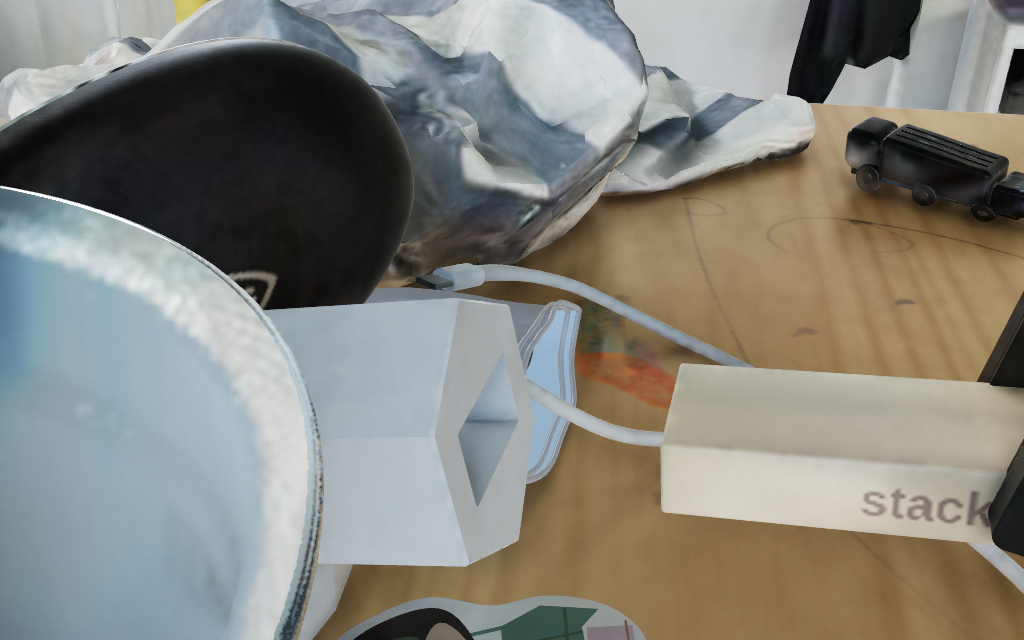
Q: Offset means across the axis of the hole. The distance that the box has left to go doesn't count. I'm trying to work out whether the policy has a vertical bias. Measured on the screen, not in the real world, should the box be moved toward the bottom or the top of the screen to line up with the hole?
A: Top
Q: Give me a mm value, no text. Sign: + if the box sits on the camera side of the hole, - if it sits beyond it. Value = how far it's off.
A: 0.8
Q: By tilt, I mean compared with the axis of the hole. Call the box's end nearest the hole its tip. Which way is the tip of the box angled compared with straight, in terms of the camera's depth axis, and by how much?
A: Toward the camera, 5°
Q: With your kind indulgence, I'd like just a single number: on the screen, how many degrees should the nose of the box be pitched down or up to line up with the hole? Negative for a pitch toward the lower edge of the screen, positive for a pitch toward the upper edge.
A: -6°
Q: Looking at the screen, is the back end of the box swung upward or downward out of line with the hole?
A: downward
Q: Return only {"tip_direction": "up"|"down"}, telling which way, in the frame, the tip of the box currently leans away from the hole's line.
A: {"tip_direction": "up"}
